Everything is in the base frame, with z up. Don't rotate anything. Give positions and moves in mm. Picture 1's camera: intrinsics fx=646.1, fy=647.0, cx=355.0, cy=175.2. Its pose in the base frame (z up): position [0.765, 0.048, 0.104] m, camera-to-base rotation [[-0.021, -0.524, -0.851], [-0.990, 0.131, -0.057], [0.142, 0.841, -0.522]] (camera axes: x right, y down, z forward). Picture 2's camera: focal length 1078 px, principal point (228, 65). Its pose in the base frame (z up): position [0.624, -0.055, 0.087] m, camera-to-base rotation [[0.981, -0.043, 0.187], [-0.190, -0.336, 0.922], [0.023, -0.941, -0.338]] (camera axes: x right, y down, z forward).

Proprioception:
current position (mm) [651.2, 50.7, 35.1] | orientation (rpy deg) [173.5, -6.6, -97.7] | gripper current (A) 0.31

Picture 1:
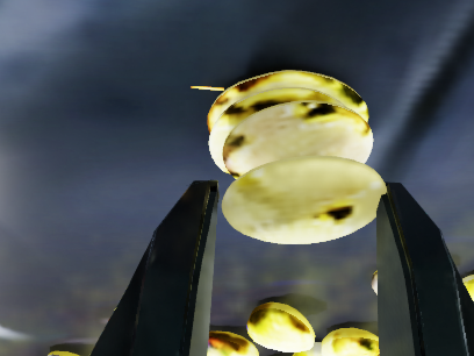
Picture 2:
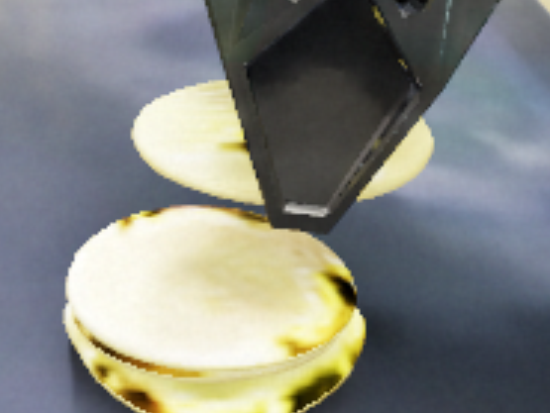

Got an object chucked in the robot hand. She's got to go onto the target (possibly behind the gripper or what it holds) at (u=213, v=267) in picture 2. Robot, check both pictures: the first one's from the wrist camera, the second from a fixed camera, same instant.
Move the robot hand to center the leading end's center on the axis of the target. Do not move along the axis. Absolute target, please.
[643.9, 51.3, 35.1]
